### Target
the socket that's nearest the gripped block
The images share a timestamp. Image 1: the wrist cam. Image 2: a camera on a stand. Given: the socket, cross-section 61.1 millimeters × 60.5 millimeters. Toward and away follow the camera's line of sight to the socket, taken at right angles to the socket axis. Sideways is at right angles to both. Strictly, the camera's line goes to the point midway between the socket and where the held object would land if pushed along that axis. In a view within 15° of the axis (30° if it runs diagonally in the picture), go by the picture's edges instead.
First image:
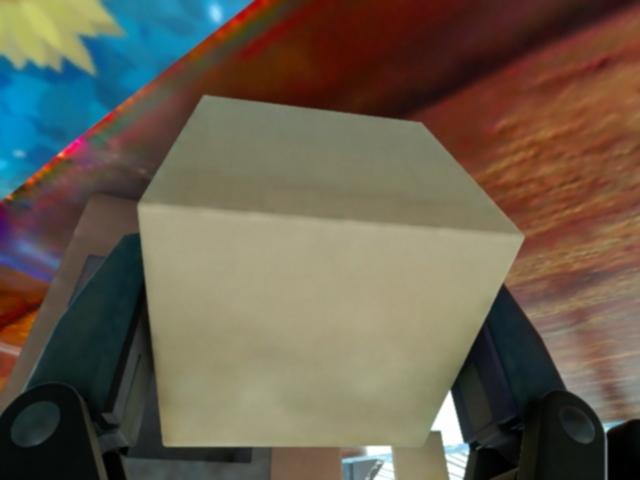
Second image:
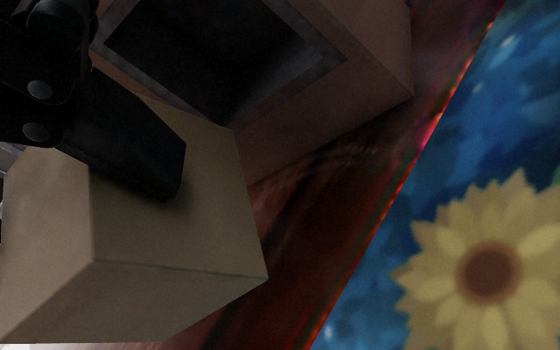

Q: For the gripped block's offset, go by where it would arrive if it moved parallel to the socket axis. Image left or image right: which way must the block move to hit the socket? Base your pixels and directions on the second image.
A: Image right
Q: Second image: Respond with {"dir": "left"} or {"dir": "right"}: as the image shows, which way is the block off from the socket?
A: {"dir": "left"}
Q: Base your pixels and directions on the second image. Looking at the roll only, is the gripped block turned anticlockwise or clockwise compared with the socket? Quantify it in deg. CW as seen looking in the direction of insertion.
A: 1° clockwise
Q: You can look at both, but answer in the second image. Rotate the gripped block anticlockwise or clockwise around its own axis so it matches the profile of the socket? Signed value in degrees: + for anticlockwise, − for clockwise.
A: 1
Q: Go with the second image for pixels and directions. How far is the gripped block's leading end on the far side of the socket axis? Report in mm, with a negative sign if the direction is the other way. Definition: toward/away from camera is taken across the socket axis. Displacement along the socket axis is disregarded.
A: 28.9
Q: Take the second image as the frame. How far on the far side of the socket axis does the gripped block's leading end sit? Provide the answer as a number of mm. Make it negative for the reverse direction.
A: 28.9
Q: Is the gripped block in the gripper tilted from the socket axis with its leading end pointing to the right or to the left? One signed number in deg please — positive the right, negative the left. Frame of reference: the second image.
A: -22
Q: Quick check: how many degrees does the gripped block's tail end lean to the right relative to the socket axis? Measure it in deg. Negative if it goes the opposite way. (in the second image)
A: 22
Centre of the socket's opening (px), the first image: x=171, y=360
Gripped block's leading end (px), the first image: x=295, y=348
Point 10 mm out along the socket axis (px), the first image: x=173, y=349
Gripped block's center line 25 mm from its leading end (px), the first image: x=305, y=280
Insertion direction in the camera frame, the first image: [-0.34, 0.58, 0.74]
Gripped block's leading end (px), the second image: x=122, y=152
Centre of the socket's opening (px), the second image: x=210, y=50
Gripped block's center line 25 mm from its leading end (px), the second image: x=127, y=211
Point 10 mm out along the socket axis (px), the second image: x=205, y=68
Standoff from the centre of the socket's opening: 38.0 mm
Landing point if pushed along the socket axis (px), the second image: x=151, y=82
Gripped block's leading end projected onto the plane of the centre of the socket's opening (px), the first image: x=263, y=388
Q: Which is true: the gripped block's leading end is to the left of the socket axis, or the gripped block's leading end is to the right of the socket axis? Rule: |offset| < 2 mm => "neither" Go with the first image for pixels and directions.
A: Right
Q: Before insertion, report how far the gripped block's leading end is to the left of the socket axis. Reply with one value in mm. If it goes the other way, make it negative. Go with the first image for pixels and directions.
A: -33.2
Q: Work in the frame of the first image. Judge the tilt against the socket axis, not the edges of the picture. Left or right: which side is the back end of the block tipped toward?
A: Left
